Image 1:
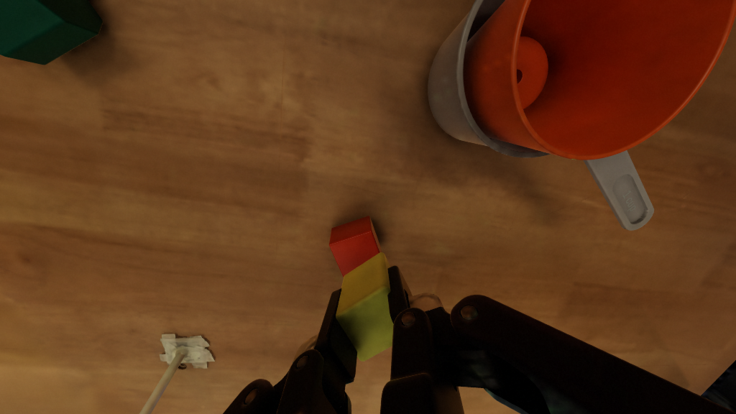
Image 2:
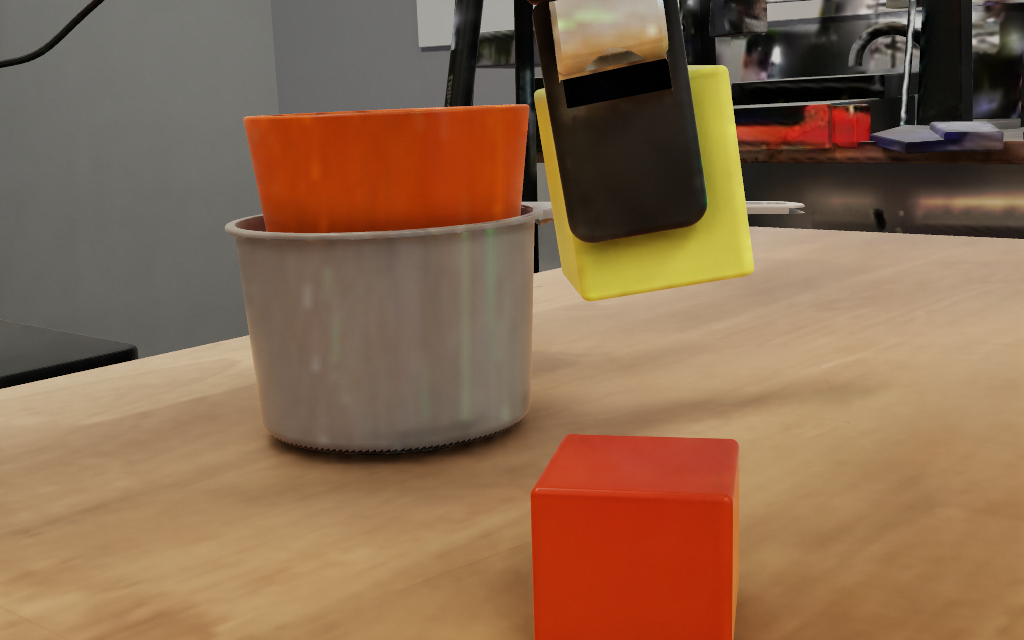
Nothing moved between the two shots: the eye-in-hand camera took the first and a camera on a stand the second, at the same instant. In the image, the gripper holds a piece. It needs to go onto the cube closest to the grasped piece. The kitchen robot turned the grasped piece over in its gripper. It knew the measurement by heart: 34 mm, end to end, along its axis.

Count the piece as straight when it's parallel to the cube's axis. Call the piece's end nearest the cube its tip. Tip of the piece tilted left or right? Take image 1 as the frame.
Right

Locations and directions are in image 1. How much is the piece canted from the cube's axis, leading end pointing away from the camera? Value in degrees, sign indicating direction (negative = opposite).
6

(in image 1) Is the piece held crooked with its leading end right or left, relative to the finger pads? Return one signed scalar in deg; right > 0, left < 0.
0
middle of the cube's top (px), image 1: (357, 256)
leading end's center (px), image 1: (372, 282)
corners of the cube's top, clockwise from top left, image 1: (327, 245), (371, 230), (385, 266), (344, 280)
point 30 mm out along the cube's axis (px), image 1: (359, 283)
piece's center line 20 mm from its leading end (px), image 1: (373, 305)
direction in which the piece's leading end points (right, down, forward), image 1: [0.01, -0.24, 0.97]
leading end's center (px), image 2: (652, 276)
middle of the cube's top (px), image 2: (639, 460)
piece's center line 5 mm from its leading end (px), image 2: (648, 248)
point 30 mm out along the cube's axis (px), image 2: (636, 288)
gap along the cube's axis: 30.8 mm
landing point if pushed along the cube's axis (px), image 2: (656, 447)
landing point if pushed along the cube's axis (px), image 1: (368, 254)

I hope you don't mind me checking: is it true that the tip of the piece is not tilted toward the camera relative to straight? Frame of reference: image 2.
Yes

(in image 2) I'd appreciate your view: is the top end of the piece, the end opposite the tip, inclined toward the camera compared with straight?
Yes
